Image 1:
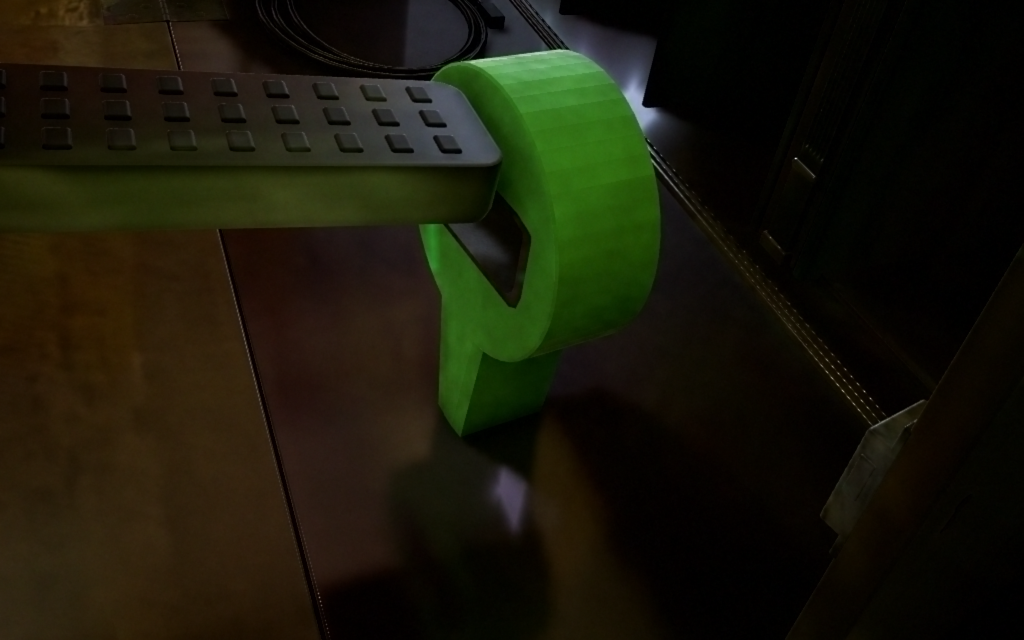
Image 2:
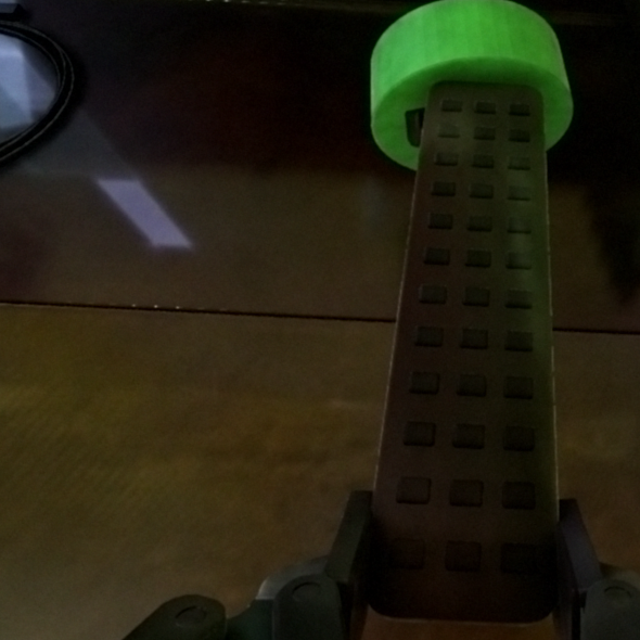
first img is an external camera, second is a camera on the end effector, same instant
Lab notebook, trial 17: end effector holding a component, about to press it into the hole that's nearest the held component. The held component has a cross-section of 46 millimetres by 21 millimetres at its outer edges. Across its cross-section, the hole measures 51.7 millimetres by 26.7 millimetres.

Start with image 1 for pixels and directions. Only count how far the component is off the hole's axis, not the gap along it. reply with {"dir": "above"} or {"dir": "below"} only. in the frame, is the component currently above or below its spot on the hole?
{"dir": "above"}
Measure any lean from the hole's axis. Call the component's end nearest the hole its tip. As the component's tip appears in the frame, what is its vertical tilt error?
Tip tilted down
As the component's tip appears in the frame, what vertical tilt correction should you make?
Tip tilted up
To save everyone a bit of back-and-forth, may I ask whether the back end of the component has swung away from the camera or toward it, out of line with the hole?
Away
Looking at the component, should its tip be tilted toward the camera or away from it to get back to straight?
away
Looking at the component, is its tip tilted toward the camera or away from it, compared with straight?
toward
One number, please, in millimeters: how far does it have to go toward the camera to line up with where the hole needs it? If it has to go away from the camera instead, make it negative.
-18.7 mm
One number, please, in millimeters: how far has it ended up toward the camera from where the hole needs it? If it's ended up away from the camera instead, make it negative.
+18.7 mm
